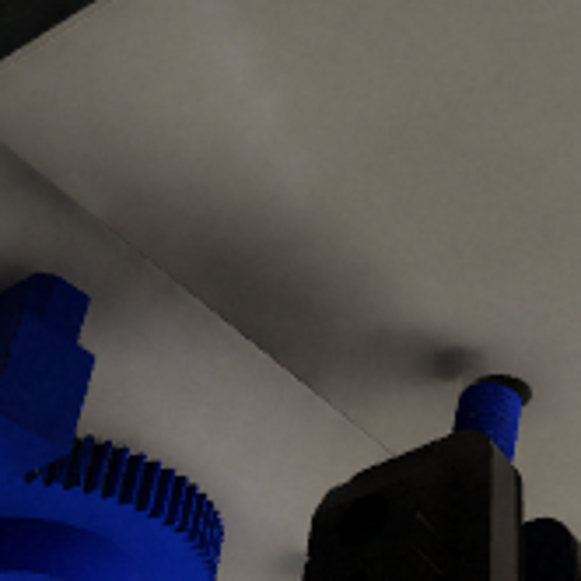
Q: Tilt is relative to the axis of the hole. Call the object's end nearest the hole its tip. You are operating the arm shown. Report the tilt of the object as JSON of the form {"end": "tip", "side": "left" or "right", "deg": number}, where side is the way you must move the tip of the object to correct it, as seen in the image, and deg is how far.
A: {"end": "tip", "side": "left", "deg": 8}

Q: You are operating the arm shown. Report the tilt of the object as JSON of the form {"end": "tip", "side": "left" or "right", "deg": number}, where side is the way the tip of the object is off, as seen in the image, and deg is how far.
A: {"end": "tip", "side": "right", "deg": 8}

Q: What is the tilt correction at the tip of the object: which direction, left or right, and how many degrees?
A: Left, 8°

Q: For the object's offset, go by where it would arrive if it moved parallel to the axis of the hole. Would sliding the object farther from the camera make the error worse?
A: No

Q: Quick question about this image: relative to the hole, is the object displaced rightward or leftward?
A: It's displaced leftward.

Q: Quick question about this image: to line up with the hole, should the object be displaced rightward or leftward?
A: It should be displaced rightward.

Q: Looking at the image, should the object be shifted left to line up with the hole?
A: No
